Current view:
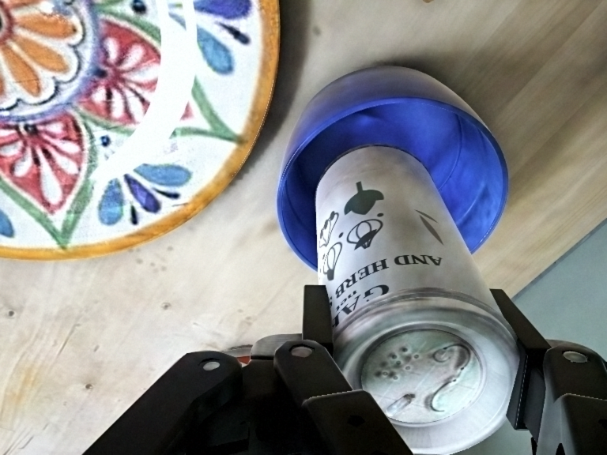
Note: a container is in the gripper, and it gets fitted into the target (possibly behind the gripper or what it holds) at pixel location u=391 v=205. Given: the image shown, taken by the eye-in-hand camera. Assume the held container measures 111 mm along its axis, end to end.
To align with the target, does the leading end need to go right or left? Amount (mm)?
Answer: Right, 6.8 mm
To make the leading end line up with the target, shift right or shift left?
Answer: Right
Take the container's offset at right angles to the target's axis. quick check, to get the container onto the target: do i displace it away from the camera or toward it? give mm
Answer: away from the camera, 22.4 mm
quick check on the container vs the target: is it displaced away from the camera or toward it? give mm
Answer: toward the camera, 22.4 mm
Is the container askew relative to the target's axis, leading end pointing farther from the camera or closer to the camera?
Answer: Farther
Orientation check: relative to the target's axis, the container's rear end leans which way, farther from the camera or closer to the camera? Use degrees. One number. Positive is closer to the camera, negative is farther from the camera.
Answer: 10
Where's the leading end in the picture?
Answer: [374, 200]
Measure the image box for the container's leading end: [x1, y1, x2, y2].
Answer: [314, 143, 435, 253]
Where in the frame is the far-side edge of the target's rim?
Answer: [409, 282]
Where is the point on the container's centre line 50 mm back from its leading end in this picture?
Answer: [389, 263]
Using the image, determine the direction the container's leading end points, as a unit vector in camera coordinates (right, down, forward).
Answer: [0.01, -0.46, 0.89]
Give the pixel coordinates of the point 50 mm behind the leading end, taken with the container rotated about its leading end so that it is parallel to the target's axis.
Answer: [392, 284]
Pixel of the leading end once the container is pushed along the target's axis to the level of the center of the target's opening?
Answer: [368, 169]
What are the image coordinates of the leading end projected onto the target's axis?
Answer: [400, 237]
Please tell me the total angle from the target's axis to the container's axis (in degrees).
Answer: 11°
